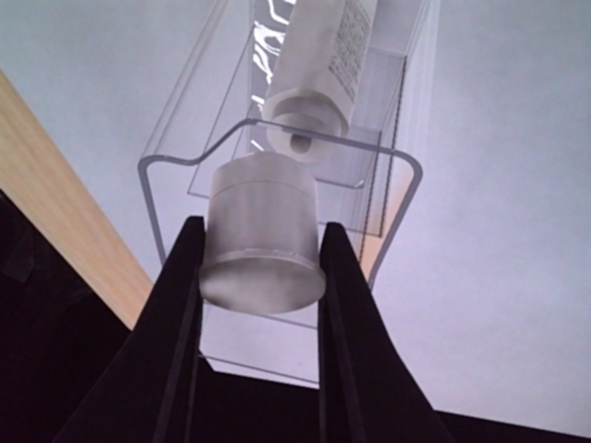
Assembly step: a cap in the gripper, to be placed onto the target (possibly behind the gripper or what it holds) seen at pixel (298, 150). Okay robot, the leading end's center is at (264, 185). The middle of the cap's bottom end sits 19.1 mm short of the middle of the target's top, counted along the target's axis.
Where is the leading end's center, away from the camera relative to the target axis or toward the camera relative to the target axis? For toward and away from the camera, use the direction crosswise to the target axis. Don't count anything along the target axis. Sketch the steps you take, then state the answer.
Leading end at (264, 185), target at (298, 150)
Gap along the axis ≈ 19.1 mm
Pushed straight on, it lands at (282, 124)
Its miss has a component of 20.0 px toward the camera
Scale that way ≈ 2.57 px/mm
Offset = 20.0 / 2.57 = 7.8 mm
Answer: toward
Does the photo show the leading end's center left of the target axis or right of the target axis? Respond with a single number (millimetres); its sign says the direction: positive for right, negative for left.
-5.6
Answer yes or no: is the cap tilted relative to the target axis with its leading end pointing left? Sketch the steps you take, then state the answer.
Leading end at (264, 185)
20 mm back along its center line: (261, 262)
If it were straight, that would be at (241, 260)
The difference has a component of 19.8 px right
At about 4.77 px/mm, that's 19.8 / 4.77 = 4.2 mm
Its rear end leans asin(4.2 / 20) = 12° that way, so its leading end points left
Answer: yes
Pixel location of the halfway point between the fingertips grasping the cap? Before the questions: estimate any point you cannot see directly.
(264, 231)
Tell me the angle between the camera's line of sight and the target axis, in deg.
51
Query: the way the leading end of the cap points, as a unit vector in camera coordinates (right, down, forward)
[0.00, -0.84, 0.54]
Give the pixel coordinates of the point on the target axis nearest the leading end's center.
(282, 209)
